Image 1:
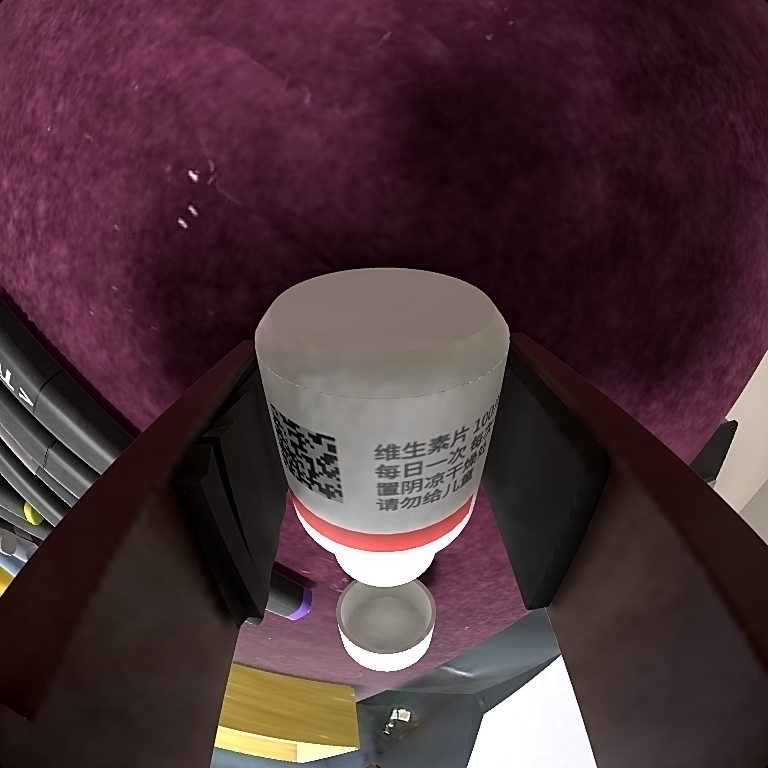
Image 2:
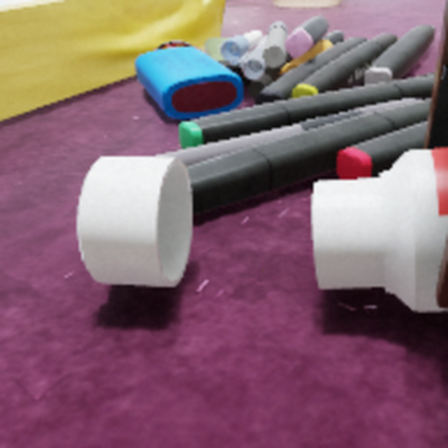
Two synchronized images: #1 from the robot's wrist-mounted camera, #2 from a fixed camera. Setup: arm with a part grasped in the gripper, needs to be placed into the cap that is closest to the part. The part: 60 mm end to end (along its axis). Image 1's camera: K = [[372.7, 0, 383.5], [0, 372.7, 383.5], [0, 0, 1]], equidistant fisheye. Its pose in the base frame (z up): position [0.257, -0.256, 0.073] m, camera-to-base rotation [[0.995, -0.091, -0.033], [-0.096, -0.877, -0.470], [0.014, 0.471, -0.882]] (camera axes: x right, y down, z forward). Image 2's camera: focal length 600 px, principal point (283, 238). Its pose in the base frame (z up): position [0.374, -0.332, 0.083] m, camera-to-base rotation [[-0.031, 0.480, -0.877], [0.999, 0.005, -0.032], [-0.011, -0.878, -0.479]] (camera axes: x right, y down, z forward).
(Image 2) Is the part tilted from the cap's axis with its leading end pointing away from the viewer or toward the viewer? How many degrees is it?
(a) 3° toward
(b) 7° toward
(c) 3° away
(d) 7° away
c

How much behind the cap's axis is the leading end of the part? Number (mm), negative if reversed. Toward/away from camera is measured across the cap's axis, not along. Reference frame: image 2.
0.7
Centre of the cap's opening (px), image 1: (386, 610)
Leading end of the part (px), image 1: (385, 541)
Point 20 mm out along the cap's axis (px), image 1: (385, 576)
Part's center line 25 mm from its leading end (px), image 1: (384, 472)
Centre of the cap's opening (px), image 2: (176, 222)
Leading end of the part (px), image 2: (318, 235)
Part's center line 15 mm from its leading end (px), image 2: (383, 232)
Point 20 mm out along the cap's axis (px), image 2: (259, 226)
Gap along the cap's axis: 33.9 mm
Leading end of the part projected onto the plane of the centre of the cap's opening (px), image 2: (176, 229)
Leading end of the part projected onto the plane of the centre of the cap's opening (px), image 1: (386, 605)
